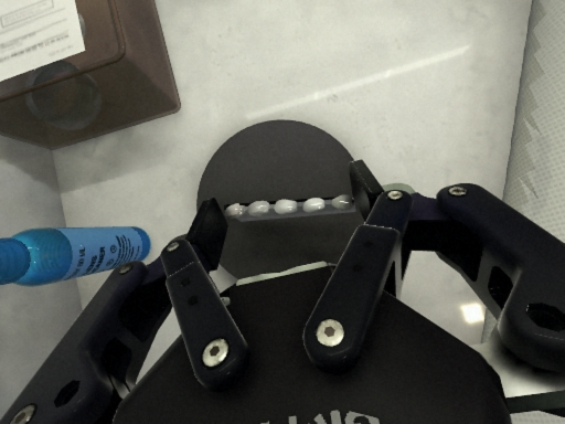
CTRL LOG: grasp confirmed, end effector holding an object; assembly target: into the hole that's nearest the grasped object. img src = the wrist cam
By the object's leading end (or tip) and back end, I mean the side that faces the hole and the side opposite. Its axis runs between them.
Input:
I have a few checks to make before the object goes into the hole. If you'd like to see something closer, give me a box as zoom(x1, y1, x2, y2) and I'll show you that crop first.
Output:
zoom(170, 90, 430, 350)
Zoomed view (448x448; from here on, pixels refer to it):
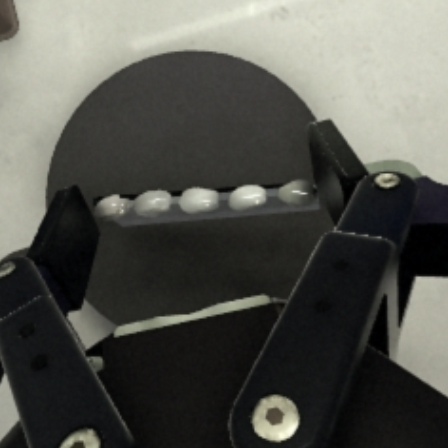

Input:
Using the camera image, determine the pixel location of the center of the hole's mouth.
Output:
(186, 195)

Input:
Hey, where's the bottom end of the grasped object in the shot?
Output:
(215, 215)

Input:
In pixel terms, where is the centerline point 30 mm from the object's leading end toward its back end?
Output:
(197, 200)

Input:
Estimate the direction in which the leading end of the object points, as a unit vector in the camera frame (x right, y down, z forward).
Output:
[0.24, 0.17, 0.96]

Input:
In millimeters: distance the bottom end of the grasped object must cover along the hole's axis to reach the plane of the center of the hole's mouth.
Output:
Unclear when looking along the axis: roughly 0 to 9 mm. A side view would settle it.

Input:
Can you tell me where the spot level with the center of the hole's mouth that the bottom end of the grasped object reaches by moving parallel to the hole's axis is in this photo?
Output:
(216, 216)

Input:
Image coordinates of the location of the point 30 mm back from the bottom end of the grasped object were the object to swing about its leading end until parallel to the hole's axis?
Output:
(209, 212)

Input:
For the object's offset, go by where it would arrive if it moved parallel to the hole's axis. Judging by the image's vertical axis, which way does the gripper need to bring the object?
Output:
Up

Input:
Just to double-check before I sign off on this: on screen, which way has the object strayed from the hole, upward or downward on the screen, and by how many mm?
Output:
Downward, 8 mm

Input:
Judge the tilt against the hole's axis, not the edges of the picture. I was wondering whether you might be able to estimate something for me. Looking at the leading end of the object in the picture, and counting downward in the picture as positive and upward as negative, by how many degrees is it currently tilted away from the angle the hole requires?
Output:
+7.3°

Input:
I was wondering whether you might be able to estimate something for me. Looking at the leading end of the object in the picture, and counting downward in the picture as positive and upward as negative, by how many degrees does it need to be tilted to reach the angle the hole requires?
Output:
-7.3°

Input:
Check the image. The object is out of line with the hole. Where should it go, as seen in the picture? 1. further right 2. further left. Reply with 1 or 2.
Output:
2

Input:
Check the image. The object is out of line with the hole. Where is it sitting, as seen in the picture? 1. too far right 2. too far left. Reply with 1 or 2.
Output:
1

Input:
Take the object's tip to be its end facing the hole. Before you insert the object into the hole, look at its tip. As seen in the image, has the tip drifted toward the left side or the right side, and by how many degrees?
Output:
The right side, 7.6 degrees
